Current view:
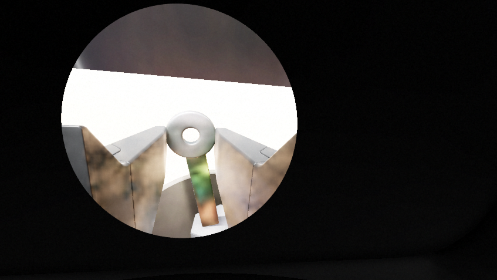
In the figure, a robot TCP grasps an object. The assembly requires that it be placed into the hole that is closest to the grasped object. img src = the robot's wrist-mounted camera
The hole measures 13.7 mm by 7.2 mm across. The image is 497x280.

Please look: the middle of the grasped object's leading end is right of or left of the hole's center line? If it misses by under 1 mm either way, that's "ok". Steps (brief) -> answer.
Leading end at (210, 225), hole at (217, 221)
Gap along the axis ≈ 0.5 mm
Pushed straight in, it lands at (210, 226)
Its miss has a component of 7.7 px left
Scale that way ≈ 2.15 px/mm
Offset = 7.7 / 2.15 = 3.6 mm
=> left

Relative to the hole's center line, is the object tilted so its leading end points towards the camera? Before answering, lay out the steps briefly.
If it were straight, the object would be seen about 53° from end-on
It's seen about 50° from end-on
Its rear end leans 53 - 50 = 3° towards the camera, so its leading end points away from the camera
=> no

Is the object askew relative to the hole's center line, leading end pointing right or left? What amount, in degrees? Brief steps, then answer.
Leading end at (210, 225)
50 mm back along its center line: (188, 125)
If it were straight, that would be at (190, 122)
The difference has a component of 2.3 px left
At about 2.61 px/mm, that's 2.3 / 2.61 = 0.9 mm
Its rear end leans asin(0.9 / 50) = 1° that way, so its leading end points right
=> 1° right

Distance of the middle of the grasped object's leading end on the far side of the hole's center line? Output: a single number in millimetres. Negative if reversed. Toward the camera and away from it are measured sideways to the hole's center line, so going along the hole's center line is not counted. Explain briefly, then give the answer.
Leading end at (210, 225), hole at (217, 221)
Gap along the axis ≈ 0.5 mm
Pushed straight in, it lands at (210, 226)
Its miss has a component of 3.4 px towards the camera
Scale that way ≈ 1.29 px/mm
Offset = 3.4 / 1.29 = 2.6 mm
=> -2.6

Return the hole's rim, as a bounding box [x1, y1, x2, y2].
[203, 215, 232, 226]

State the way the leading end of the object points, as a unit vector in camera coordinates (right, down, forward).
[0.13, 0.86, 0.49]
